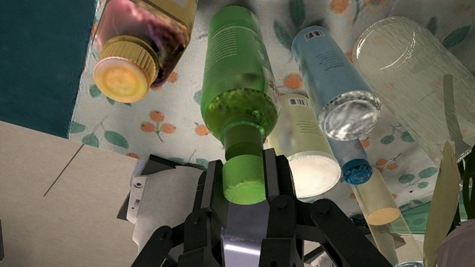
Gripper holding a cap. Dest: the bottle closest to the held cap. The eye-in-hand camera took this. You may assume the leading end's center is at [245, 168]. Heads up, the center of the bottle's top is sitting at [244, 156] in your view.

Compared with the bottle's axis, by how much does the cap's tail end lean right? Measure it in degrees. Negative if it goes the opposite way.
0
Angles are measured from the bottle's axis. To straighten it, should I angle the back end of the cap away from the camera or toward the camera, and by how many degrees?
Toward the camera, 6 degrees
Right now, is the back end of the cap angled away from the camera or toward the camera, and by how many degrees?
Away from the camera, 6 degrees
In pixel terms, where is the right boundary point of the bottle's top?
[264, 154]
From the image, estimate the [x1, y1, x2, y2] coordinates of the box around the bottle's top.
[225, 142, 264, 169]
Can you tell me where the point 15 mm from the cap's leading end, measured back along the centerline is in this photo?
[247, 189]
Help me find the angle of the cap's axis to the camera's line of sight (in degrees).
56°
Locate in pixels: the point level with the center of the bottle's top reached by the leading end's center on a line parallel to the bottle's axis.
[244, 156]
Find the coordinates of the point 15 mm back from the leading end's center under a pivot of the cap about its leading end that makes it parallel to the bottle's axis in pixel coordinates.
[247, 187]
